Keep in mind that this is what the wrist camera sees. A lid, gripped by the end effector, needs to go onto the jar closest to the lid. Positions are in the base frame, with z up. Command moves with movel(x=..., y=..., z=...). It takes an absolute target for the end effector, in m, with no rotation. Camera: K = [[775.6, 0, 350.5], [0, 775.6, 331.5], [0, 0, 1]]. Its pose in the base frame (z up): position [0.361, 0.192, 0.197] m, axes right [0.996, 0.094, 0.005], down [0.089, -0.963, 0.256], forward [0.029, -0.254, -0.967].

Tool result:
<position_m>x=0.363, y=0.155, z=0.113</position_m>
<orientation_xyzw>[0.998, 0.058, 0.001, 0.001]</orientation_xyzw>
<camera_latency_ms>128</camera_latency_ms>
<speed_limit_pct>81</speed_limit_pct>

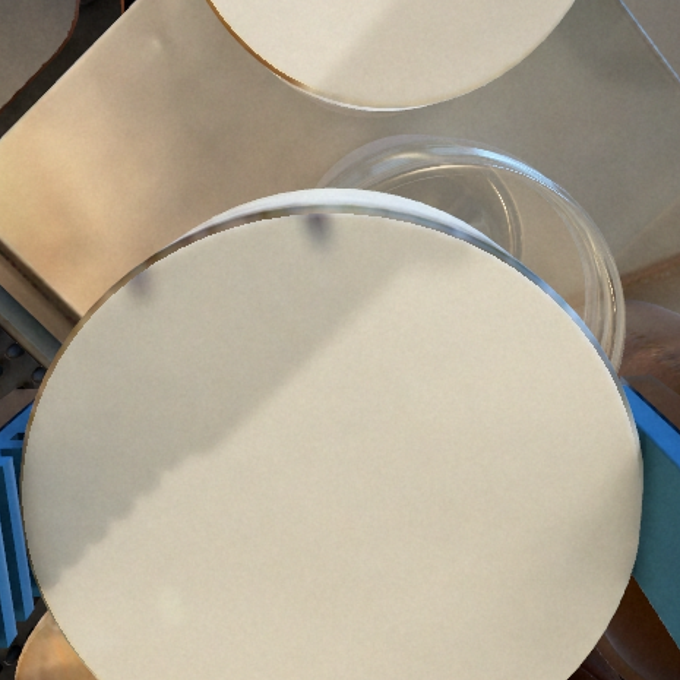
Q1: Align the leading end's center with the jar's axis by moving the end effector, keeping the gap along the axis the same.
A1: movel(x=0.381, y=0.161, z=0.113)
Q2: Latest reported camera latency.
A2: 128 ms
